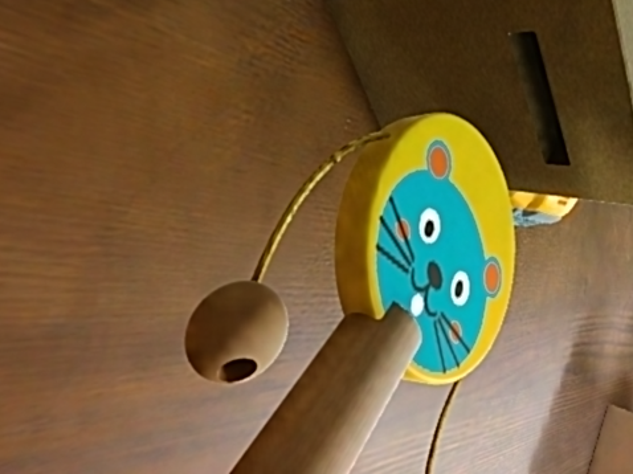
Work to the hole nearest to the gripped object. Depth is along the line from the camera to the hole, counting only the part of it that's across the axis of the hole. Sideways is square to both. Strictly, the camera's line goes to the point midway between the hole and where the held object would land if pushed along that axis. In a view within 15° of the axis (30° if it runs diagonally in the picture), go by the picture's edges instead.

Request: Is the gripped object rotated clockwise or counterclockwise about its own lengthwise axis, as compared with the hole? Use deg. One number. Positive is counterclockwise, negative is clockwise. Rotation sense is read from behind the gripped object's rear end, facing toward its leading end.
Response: 5

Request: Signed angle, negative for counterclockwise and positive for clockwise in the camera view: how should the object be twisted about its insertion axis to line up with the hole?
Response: 5°

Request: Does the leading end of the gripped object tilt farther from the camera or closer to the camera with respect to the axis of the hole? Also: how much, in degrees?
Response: 7° farther

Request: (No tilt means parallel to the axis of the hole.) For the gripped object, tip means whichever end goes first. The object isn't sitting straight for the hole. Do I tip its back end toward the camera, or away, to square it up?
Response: Away

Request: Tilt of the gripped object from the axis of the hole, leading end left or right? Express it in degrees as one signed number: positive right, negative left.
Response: -5

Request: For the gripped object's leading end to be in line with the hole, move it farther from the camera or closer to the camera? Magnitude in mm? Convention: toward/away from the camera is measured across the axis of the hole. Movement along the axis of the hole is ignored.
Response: 3 mm closer

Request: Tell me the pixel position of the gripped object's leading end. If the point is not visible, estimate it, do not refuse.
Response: (486,166)

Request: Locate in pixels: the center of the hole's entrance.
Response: (540,102)

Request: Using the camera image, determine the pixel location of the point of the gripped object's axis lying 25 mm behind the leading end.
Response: (442,236)

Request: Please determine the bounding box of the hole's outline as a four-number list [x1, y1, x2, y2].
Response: [507, 30, 571, 166]

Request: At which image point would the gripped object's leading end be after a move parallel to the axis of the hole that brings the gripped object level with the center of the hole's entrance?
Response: (534,109)

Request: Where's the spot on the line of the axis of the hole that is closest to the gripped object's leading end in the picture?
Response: (492,159)
